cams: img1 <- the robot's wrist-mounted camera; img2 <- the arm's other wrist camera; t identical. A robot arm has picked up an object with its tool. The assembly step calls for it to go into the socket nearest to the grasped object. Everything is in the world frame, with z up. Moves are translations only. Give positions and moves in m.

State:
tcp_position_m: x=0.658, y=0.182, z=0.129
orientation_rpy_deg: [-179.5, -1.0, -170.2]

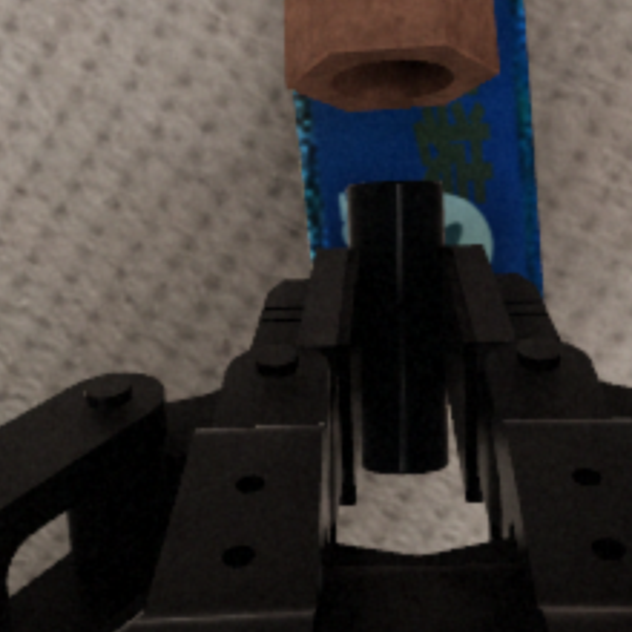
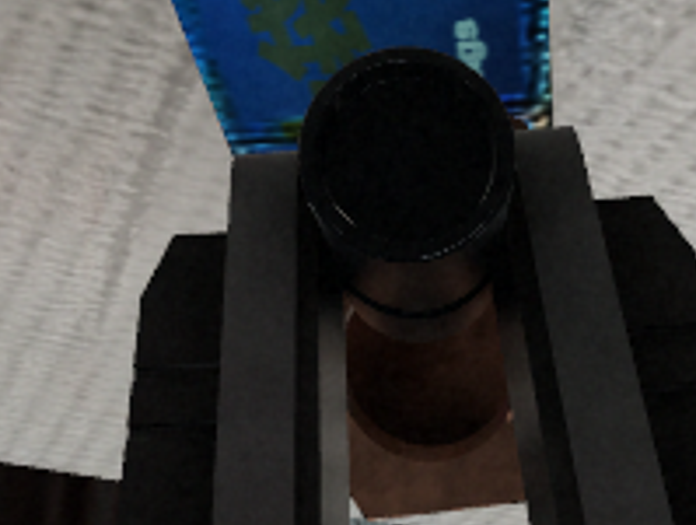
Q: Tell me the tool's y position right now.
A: 0.182
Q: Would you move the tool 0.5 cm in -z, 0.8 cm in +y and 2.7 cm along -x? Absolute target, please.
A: x=0.631, y=0.190, z=0.124
